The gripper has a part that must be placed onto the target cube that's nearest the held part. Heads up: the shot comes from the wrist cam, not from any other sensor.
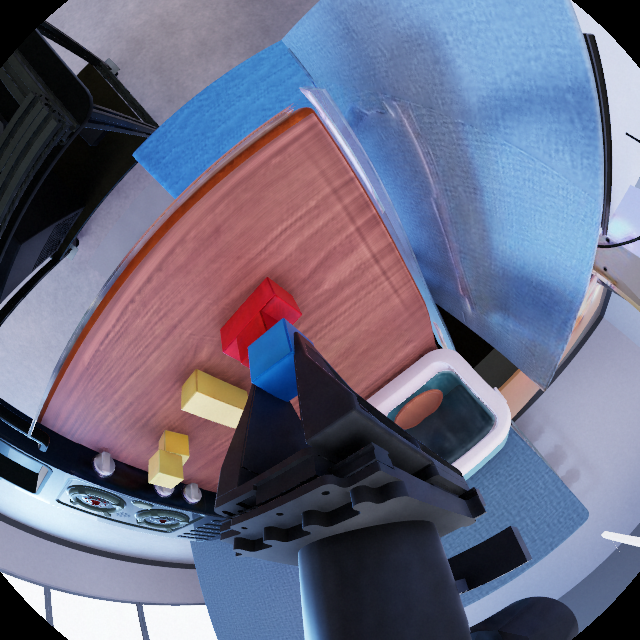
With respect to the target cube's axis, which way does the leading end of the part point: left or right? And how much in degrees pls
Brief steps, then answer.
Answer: Leading end at [280, 344]
20 mm back along its center line: [285, 368]
If it were straight, that would be at [288, 366]
The difference has a component of 3.3 px left
At about 1.81 px/mm, that's 3.3 / 1.81 = 1.8 mm
Its tail end leans asin(1.8 / 20) = 5° that way, so its leading end points right
Answer: Right, 5°
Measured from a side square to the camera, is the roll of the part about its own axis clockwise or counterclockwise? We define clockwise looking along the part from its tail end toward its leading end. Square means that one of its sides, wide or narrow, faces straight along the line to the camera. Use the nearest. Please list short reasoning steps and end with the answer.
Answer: Across its leading end, its midline runs from [263, 358] to [299, 330]
Square to the camera, that would run from [256, 349] to [304, 339]
So it's rolled about 32° counterclockwise
Answer: Counterclockwise
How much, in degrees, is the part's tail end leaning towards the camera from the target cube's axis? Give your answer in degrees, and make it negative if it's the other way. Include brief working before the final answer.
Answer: If it were straight, the part would be seen about 41° from end-on
It's seen about 42° from end-on
Its tail end leans 42 - 41 = 1° away from the camera, so its leading end points towards the camera
Answer: -1
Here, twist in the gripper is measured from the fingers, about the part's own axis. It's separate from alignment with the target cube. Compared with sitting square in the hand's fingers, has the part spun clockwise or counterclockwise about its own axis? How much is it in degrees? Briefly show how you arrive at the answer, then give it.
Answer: Across its leading end, its midline runs from [263, 358] to [299, 330]
Square in the fingers, that would run from [264, 359] to [297, 328]
So it's rolled about 6° clockwise
Answer: Clockwise, 6°
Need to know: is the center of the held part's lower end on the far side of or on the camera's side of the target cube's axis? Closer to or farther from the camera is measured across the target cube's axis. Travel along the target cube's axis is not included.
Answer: Camera's side
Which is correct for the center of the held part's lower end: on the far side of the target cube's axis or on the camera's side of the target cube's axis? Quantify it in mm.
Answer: Camera's side, 14.5 mm
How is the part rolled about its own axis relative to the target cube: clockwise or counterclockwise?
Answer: Clockwise
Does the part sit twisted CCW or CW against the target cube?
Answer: It sits twisted 5° CW.
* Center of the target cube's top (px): [271, 358]
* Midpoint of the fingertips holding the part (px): [284, 354]
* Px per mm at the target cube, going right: 1.5
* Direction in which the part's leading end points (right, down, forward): [-0.25, -0.58, 0.77]
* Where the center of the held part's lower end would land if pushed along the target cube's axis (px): [278, 338]
